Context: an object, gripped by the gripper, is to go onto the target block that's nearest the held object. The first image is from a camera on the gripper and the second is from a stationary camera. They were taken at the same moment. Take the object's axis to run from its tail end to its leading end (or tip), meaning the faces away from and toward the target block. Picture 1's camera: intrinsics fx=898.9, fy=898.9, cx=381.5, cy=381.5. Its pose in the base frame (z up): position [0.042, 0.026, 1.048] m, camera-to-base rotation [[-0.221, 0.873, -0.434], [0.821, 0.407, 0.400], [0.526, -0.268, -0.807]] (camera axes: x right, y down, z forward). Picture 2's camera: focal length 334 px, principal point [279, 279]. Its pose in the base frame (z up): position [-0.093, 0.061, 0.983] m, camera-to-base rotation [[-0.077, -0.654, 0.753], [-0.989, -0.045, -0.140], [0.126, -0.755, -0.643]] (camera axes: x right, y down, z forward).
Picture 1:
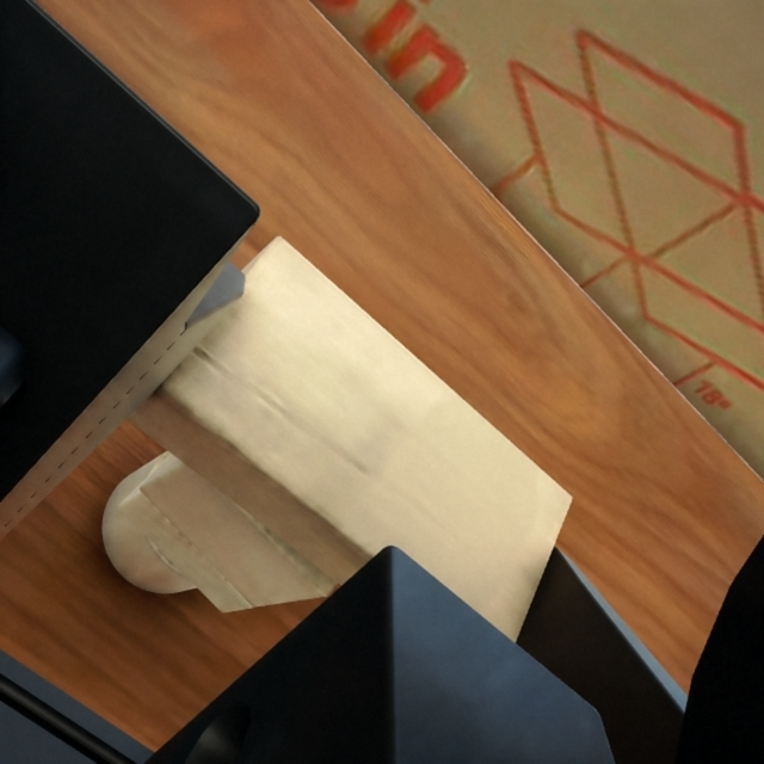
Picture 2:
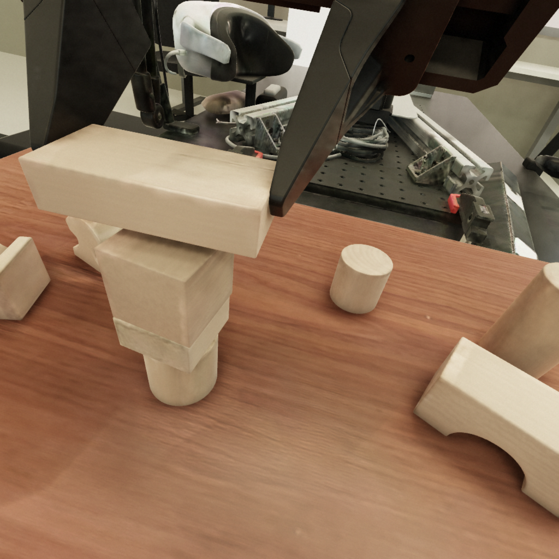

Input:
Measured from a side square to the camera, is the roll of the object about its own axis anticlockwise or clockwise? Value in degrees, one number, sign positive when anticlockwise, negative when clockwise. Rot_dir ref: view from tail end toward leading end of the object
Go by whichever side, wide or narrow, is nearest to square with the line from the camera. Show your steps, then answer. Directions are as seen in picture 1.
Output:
Across its leading end, its midline runs from [183, 341] to [482, 586]
Square to the camera, that would run from [267, 286] to [418, 662]
So it's rolled about 33° anticlockwise
=> +33
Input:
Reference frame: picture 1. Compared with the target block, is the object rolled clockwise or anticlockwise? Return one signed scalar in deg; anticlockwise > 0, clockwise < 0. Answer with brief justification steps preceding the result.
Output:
Across its leading end, its midline runs from [183, 341] to [482, 586]
Matched to the target block, that would run from [201, 322] to [471, 608]
So it's rolled about 8° anticlockwise
=> +8
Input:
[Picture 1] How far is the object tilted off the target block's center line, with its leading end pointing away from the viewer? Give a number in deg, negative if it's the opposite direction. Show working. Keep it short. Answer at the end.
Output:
If it were straight, the object would be seen about 32° from end-on
It's seen about 33° from end-on
Its tail end leans 33 - 32 = 1° away from the viewer, so its leading end points toward the viewer
=> -1
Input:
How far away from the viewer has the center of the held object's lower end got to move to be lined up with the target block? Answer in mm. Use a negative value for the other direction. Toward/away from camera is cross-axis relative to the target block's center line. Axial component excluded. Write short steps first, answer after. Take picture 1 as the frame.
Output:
Picture 1: leading end at [342, 471], target block at [319, 463]
Picture 2: leading end at [169, 207], target block at [170, 237]
Let g be the gap along the axis, d the offset away from picture 1's camera, and s the offset downward in picture 1
s ≈ 2.4 mm
In picture 1 it looks 2.7 mm out along the axis: 0.51 g + 0.86 d - 0.01 s = 2.7
In picture 2 it looks 8.7 mm out along the axis: 0.83 g - 0.27 d + 0.49 s = 8.7
Solving: g = 8.5 mm, d = -1.9 mm
=> +1.9
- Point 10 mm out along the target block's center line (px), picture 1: [350, 450]
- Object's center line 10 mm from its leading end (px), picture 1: [377, 456]
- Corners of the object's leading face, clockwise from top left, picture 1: [237, 273], [514, 513], [446, 669], [123, 417]
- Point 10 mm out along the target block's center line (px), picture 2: [167, 208]
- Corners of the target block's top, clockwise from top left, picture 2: [91, 248], [157, 204], [237, 228], [188, 282]
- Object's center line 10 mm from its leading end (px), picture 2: [165, 175]
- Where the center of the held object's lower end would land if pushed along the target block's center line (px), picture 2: [171, 232]
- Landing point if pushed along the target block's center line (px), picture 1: [315, 481]
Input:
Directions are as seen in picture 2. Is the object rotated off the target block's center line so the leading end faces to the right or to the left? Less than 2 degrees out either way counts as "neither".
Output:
neither
